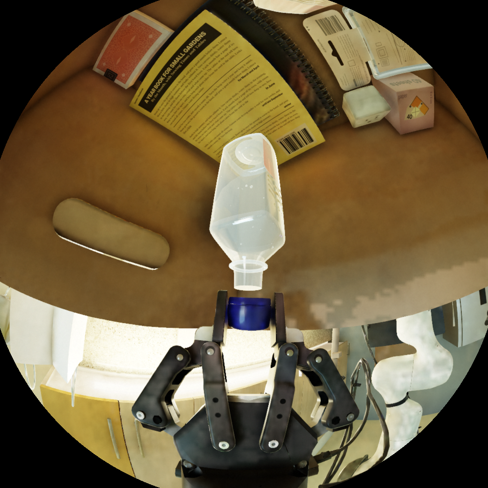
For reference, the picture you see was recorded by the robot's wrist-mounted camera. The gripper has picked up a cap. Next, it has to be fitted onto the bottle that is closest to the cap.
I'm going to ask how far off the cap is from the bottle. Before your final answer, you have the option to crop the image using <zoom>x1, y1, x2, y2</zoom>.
<zoom>210, 240, 310, 340</zoom>
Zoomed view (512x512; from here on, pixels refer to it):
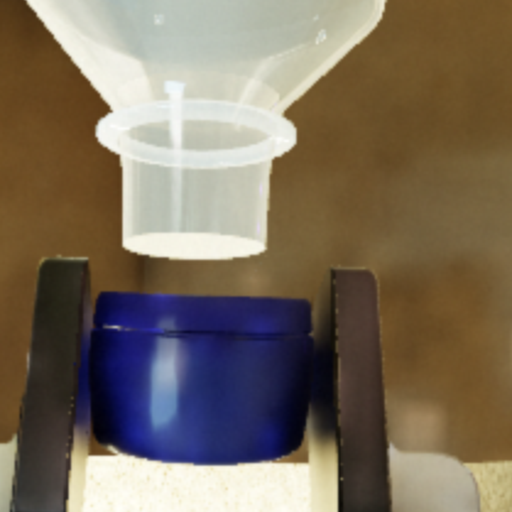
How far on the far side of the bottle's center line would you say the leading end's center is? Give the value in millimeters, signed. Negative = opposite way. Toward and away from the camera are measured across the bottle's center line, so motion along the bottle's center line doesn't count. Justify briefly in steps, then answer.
Leading end at [203, 296], bottle at [193, 247]
Gap along the axis ≈ 10.1 mm
Pushed straight on, it lands at [205, 226]
Its miss has a component of 20.6 px closer to the camera
Scale that way ≈ 1.26 px/mm
Offset = 20.6 / 1.26 = 16.3 mm
Answer: -16.3
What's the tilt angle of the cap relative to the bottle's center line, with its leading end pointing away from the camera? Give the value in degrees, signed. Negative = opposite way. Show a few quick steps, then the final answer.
If it were straight, the cap would be seen about 83° from end-on
It's seen about 90° from end-on
Its tail end leans 90 - 83 = 7° farther from the camera, so its leading end points closer to the camera
Answer: -7
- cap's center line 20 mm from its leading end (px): [198, 435]
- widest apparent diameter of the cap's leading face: 214 px
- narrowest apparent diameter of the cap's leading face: 5 px
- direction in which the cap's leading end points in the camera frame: [0.04, -0.95, 0.30]
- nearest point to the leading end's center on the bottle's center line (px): [191, 309]
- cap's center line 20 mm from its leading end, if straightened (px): [199, 437]
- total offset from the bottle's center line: 16.5 mm
